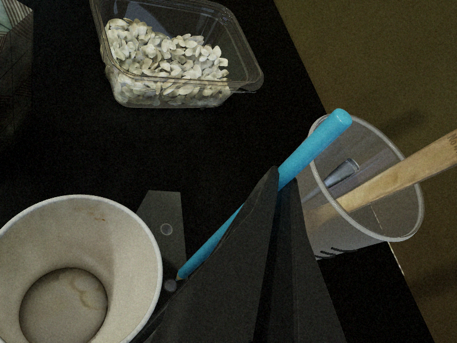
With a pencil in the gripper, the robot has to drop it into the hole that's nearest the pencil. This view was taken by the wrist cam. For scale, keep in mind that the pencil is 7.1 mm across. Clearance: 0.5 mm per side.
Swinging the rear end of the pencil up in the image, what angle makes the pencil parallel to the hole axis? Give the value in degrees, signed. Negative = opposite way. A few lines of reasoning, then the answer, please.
Leading end at (176, 280)
50 mm back along its center line: (202, 254)
If it were straight, that would be at (202, 258)
The difference has a component of 4.2 px up in the image
At about 1.67 px/mm, that's 4.2 / 1.67 = 2.5 mm
Its rear end leans asin(2.5 / 50) = 3° that way, so its leading end points down in the image
So: -3
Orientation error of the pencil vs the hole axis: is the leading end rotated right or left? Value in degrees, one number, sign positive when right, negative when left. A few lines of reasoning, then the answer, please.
Leading end at (176, 280)
50 mm back along its center line: (202, 254)
If it were straight, that would be at (202, 258)
The difference has a component of 0.8 px left
At about 1.61 px/mm, that's 0.8 / 1.61 = 0.5 mm
Its rear end leans asin(0.5 / 50) = 1° that way, so its leading end points right
So: +1
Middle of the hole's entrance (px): (170, 285)
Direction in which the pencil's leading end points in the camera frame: [-0.42, 0.53, 0.73]
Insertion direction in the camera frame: [-0.43, 0.49, 0.76]
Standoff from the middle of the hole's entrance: 16.0 mm
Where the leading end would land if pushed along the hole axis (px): (169, 285)
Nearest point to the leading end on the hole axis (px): (177, 279)
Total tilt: 3°
